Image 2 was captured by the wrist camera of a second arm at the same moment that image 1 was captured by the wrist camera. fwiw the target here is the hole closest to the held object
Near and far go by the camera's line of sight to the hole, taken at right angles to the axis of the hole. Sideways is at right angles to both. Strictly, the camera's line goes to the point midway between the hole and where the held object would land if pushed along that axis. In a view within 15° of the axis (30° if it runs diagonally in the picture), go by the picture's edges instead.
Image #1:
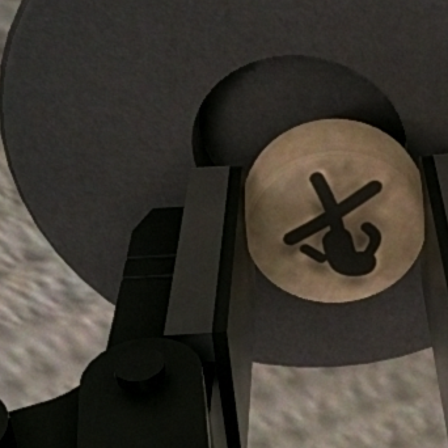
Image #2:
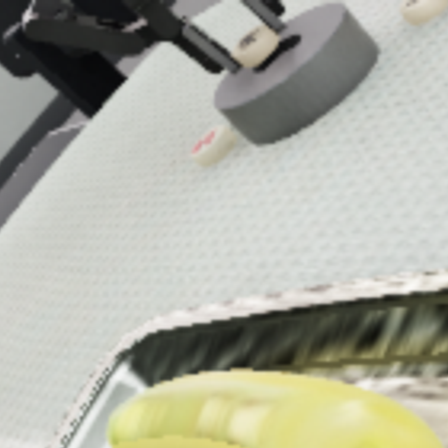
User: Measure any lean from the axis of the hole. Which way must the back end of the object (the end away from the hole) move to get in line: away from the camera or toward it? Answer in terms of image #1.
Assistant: Away from the camera
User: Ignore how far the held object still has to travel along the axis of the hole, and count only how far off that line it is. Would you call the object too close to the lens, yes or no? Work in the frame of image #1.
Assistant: No
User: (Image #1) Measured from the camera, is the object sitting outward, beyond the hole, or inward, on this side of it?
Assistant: Outward
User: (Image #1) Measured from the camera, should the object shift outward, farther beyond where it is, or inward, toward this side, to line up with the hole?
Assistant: Inward
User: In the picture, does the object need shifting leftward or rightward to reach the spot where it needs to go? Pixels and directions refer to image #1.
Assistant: It needs shifting leftward.
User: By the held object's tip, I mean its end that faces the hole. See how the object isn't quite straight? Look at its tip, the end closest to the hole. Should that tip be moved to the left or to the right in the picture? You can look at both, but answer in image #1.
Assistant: Right
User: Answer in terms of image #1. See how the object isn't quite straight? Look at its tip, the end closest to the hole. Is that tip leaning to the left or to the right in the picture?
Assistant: Left
